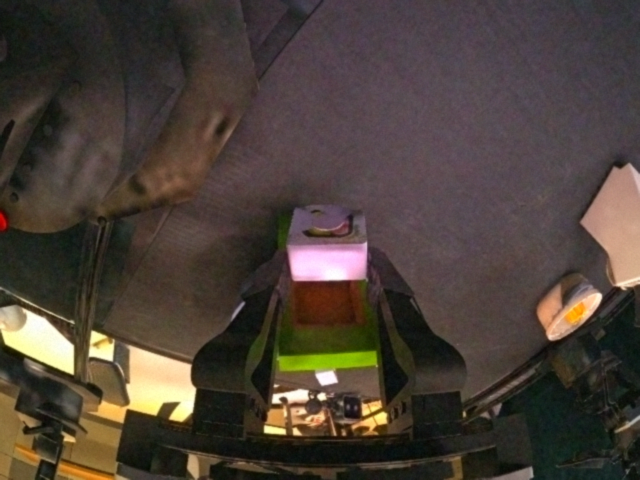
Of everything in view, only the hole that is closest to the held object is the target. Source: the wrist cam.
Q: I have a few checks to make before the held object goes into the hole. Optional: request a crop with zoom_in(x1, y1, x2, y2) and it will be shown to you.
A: zoom_in(220, 210, 370, 360)
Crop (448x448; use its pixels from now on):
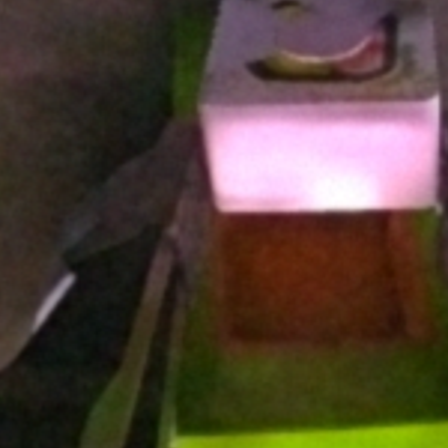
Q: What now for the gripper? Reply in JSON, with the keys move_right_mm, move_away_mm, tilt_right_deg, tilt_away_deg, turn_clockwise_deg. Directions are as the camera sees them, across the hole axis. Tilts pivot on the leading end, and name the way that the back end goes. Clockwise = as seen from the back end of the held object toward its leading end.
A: {"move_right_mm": 0.7, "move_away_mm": 0.1, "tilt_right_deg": 9, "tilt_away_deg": -3, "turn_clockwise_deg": -9}
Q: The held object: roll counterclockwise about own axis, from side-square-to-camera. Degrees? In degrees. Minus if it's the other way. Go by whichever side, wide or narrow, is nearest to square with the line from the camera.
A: -5
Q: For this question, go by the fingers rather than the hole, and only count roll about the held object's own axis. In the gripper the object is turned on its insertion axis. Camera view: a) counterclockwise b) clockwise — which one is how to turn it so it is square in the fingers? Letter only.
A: a
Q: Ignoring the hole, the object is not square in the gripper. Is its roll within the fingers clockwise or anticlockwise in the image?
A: Clockwise
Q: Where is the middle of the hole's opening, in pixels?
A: (317, 259)
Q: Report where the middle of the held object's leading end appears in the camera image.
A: (329, 139)
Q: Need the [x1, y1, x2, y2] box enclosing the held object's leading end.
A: [213, 75, 437, 213]
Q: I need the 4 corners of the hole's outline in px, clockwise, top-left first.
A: (218, 191), (393, 187), (428, 334), (227, 343)
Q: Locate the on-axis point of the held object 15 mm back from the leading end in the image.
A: (324, 70)
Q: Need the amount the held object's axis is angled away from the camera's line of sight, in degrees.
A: 52
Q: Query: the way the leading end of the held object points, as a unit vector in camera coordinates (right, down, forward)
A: [0.07, 0.82, 0.57]
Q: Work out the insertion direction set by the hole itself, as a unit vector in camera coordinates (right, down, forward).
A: [-0.07, 0.78, 0.63]
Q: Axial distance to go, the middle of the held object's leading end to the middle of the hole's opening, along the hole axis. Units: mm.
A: 33.1 mm
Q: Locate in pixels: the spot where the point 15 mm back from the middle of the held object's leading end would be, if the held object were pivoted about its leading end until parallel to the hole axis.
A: (336, 73)
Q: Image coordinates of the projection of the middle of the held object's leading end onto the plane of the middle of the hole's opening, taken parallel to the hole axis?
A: (314, 259)
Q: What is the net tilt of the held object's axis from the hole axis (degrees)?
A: 9
